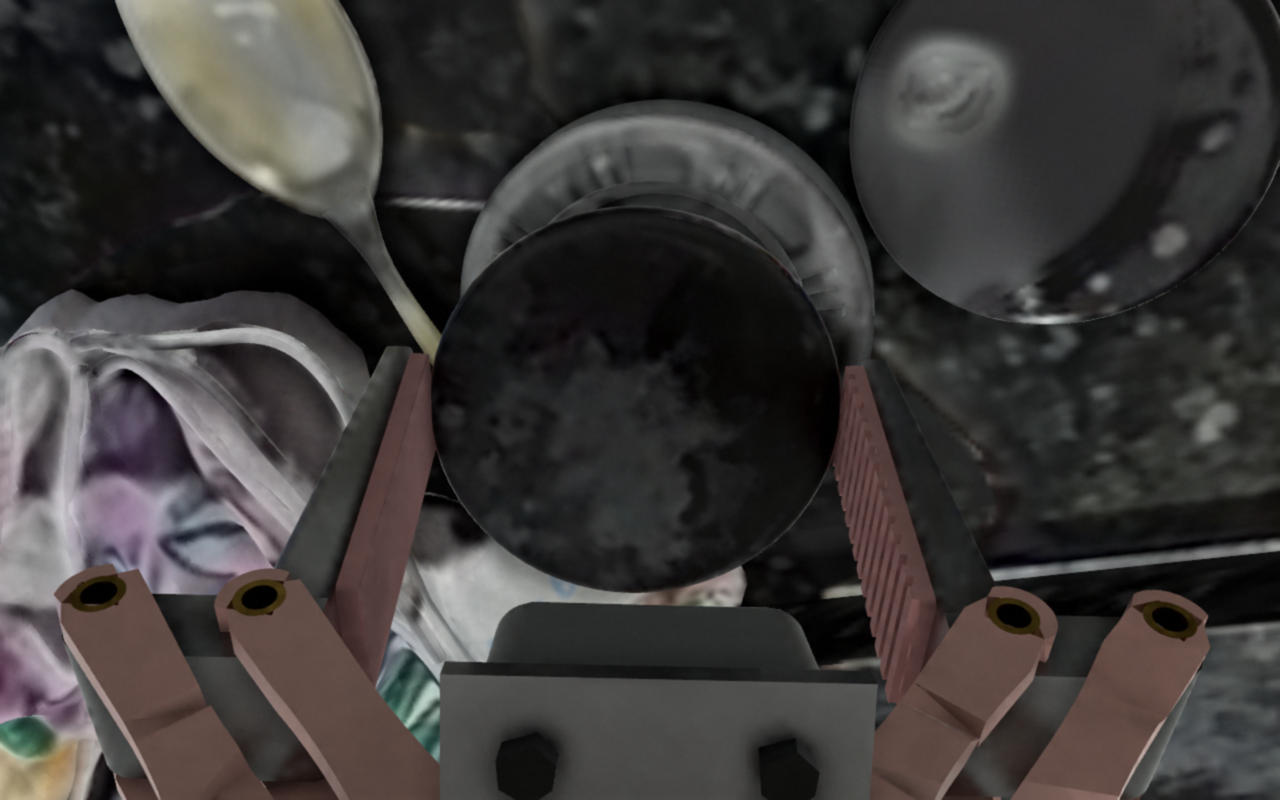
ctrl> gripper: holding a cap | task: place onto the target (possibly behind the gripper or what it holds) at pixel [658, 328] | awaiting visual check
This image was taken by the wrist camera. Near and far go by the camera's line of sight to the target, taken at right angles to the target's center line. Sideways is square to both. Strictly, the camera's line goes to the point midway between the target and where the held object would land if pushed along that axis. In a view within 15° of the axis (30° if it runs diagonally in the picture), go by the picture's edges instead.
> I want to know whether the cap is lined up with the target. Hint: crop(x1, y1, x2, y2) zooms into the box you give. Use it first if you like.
crop(150, 10, 940, 800)
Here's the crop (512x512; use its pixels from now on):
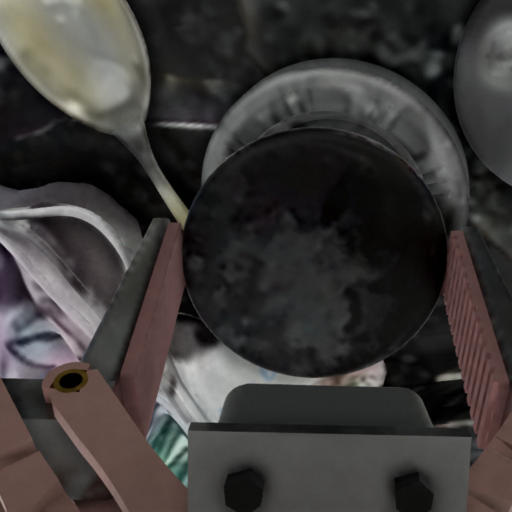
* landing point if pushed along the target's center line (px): (326, 229)
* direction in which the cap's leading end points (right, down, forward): [-0.01, -0.36, 0.93]
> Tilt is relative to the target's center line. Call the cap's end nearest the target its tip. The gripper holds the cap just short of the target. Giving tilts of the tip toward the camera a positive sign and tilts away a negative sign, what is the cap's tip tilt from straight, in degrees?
-10°
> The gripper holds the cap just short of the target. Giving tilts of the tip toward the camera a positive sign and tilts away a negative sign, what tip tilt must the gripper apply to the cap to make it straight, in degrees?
+10°
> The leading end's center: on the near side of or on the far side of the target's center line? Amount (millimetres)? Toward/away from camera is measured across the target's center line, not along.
far side, 6.9 mm
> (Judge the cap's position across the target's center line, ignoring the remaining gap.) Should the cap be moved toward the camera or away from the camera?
toward the camera
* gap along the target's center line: 18.1 mm
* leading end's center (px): (314, 257)
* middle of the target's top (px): (329, 206)
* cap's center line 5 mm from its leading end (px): (314, 264)
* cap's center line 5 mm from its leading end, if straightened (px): (311, 265)
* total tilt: 13°
